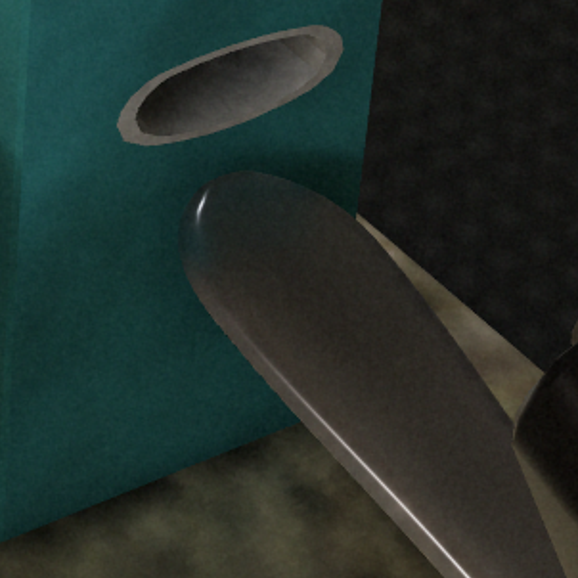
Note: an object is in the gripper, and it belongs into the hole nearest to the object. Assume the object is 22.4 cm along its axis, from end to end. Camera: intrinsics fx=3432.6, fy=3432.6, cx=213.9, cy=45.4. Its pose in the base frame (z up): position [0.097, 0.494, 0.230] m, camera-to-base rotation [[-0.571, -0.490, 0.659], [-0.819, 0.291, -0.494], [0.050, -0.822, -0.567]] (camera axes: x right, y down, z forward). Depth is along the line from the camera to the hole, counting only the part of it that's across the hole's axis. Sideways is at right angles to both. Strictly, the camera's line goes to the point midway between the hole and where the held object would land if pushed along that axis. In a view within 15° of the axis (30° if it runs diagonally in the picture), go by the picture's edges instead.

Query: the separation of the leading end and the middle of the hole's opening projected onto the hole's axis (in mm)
4.8 mm
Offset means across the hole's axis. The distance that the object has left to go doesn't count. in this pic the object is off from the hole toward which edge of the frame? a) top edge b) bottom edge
b
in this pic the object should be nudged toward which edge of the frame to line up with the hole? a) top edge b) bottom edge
a
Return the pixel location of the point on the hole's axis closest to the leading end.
[262, 111]
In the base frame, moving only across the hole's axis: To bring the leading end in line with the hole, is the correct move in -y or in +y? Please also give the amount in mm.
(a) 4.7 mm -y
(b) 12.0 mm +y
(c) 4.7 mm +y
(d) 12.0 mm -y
a
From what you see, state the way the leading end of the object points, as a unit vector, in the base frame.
[0.98, -0.02, 0.21]
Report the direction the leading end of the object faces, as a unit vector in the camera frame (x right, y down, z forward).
[-0.53, -0.66, 0.54]
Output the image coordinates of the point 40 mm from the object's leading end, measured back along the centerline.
[463, 497]
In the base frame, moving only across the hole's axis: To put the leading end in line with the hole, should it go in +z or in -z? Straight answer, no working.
+z
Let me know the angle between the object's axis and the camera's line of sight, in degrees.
59.4°
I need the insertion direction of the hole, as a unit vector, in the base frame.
[1.00, 0.00, 0.00]
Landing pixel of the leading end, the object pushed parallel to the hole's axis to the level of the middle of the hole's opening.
[187, 155]
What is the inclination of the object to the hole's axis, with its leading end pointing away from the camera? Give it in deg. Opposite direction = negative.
-8.5
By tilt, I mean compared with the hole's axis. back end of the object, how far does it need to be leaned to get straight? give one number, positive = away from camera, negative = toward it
-8.5°
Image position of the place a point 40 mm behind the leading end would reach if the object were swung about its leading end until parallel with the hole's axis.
[487, 425]
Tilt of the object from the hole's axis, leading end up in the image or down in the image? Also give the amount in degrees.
up, 8.7°
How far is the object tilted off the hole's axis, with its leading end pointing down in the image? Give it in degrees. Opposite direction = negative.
-8.7
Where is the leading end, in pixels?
[216, 181]
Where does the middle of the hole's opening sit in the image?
[232, 86]
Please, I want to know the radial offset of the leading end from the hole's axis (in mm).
7.8 mm
